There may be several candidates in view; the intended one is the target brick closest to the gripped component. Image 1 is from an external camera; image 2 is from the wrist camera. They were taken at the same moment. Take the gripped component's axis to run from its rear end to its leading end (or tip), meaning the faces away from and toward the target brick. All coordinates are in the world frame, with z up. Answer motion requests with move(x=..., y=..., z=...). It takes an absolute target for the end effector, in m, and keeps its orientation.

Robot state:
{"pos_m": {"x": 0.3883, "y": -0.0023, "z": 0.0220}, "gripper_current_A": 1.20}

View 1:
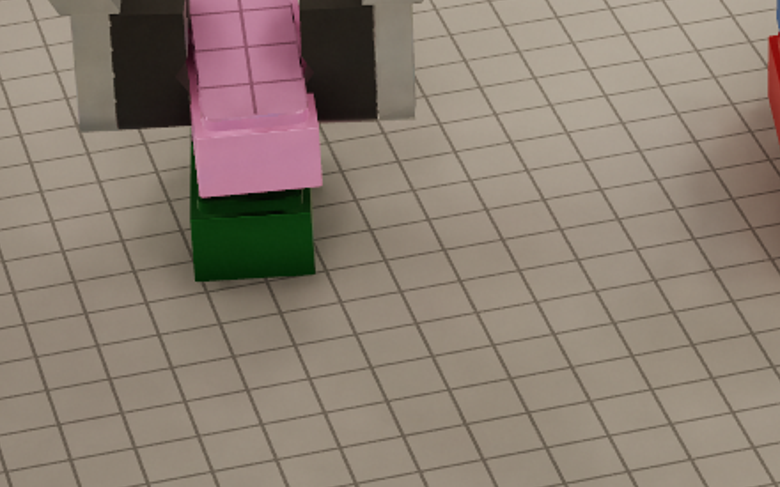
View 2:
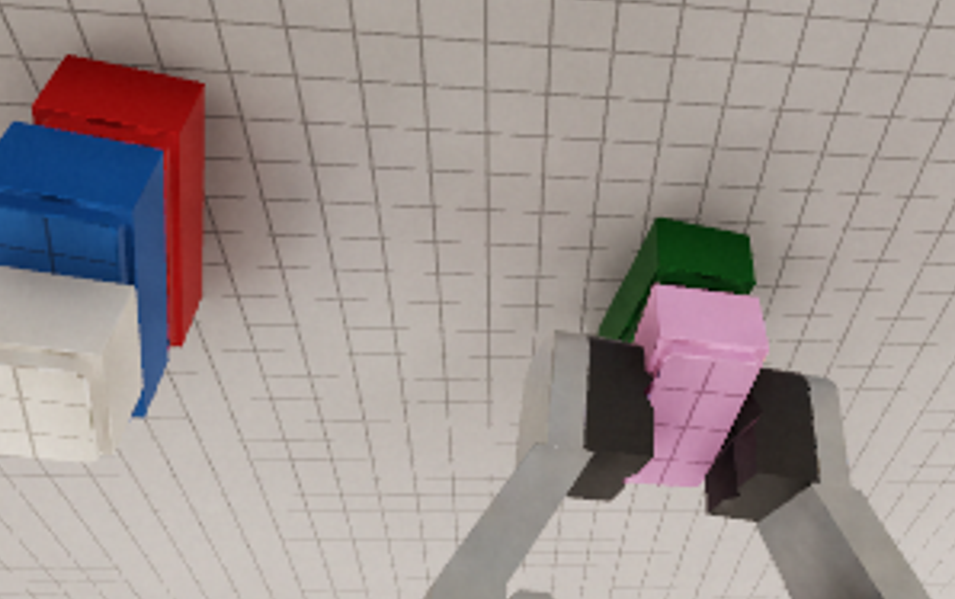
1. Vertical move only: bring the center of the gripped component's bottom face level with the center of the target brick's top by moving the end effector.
move(x=0.3883, y=-0.0023, z=0.0168)
